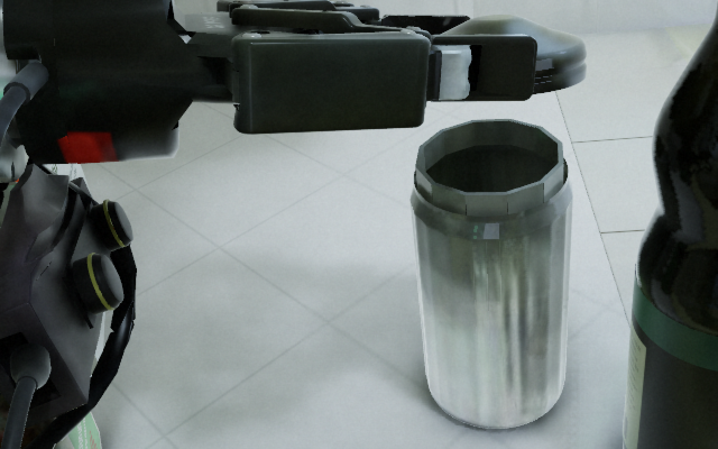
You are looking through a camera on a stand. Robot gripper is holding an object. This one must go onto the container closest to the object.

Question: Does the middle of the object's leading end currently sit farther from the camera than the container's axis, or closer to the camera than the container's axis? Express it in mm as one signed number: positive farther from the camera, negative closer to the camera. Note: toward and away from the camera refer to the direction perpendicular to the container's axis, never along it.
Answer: -1.3
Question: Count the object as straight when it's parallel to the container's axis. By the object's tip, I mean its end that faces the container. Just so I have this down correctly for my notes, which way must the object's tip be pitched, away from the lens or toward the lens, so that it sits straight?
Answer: Away
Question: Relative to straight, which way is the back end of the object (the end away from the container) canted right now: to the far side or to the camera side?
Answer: Far side
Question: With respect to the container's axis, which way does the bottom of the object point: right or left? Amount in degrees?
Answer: Left, 1 degree
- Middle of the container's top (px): [488, 153]
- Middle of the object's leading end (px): [495, 77]
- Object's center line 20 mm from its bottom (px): [494, 25]
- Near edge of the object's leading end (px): [496, 97]
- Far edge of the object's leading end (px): [494, 61]
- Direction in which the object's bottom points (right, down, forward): [0.07, 0.93, 0.36]
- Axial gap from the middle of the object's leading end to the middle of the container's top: 35.0 mm
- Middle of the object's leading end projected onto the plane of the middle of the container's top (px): [496, 155]
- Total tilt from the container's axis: 15 degrees
